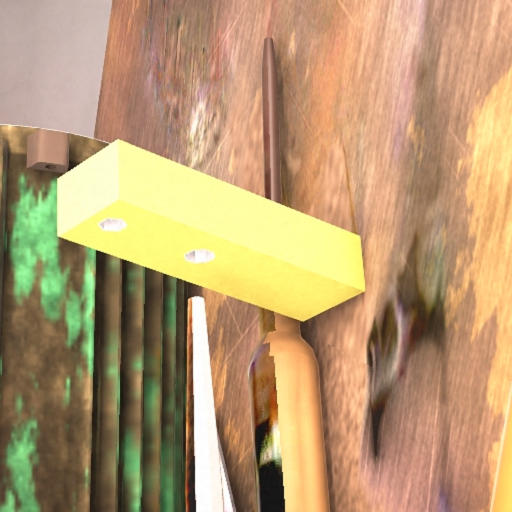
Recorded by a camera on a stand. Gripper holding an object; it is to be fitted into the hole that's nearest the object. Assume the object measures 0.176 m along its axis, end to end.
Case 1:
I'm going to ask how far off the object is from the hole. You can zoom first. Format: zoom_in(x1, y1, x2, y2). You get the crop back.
zoom_in(100, 190, 300, 390)
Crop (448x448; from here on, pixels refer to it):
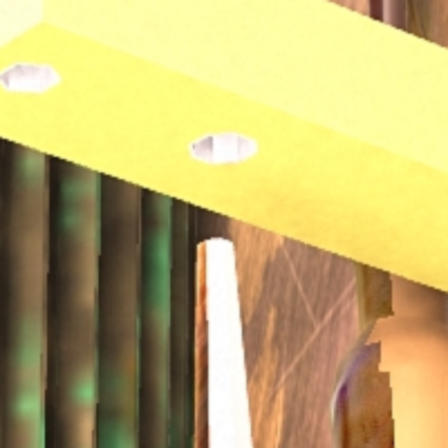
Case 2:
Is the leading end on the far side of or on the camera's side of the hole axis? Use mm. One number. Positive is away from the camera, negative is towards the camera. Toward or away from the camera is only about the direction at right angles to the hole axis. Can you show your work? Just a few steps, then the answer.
Leading end at (215, 246), hole at (223, 148)
Gap along the axis ≈ 18.2 mm
Pushed straight in, it lands at (211, 142)
Its miss has a component of 6.7 px towards the camera
Scale that way ≈ 2.9 px/mm
Offset = 6.7 / 2.9 = 2.3 mm
Answer: -2.3
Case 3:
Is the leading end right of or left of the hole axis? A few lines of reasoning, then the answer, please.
Leading end at (215, 246), hole at (223, 148)
Gap along the axis ≈ 18.2 mm
Pushed straight in, it lands at (211, 142)
Its miss has a component of 11.6 px left
Scale that way ≈ 6.37 px/mm
Offset = 11.6 / 6.37 = 1.8 mm
Answer: left
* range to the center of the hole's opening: 61.6 cm
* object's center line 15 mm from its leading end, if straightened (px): (218, 335)
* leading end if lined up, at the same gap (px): (227, 252)
